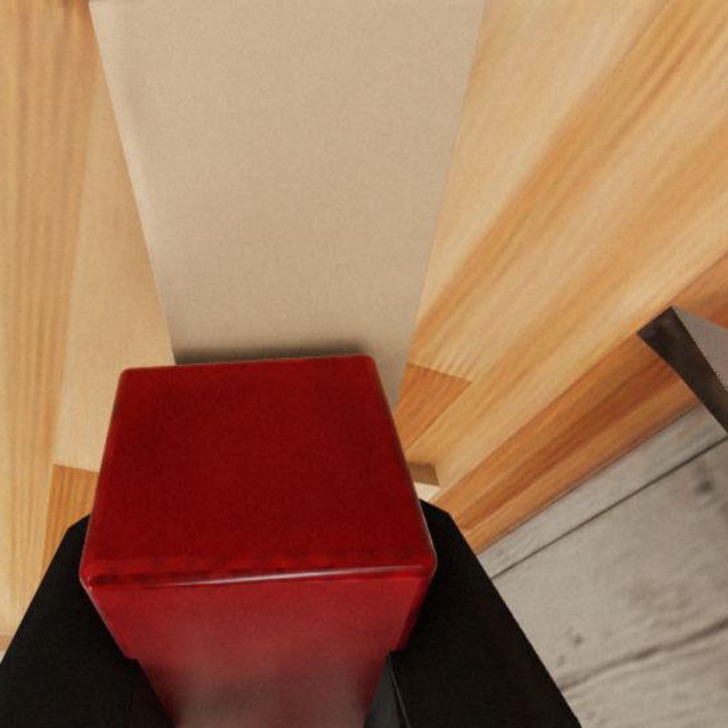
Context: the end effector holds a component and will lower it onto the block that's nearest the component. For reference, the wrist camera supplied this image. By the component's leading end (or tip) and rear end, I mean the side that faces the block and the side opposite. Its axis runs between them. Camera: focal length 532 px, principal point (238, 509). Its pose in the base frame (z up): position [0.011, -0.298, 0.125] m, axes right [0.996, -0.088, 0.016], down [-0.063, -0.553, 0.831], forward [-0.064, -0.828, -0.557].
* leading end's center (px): (258, 516)
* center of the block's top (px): (291, 331)
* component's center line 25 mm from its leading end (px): (264, 666)
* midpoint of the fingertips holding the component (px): (259, 540)
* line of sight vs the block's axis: 38 degrees
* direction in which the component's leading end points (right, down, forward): [-0.01, -0.78, 0.63]
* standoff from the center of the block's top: 5.1 mm
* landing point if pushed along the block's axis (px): (257, 490)
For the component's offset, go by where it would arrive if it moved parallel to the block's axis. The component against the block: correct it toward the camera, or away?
toward the camera
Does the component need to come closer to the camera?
Yes.
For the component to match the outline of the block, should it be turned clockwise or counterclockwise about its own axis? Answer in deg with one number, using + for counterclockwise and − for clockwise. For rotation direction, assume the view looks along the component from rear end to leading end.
1
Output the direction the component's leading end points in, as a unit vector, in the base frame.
[0.00, -0.09, -1.00]
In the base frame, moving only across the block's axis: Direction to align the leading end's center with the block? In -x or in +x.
+x
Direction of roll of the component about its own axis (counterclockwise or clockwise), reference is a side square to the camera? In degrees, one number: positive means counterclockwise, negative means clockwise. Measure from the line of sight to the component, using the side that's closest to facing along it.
2
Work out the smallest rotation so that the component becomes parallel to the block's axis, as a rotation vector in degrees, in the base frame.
[5, 0, 0]
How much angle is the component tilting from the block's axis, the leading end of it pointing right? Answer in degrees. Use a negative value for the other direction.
0
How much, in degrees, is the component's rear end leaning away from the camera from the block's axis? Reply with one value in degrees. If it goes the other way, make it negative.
-5
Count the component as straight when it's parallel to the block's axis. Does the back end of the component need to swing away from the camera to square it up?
Yes
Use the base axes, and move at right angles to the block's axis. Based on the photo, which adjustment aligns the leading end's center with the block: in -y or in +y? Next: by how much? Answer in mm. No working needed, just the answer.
+y, 31.1 mm
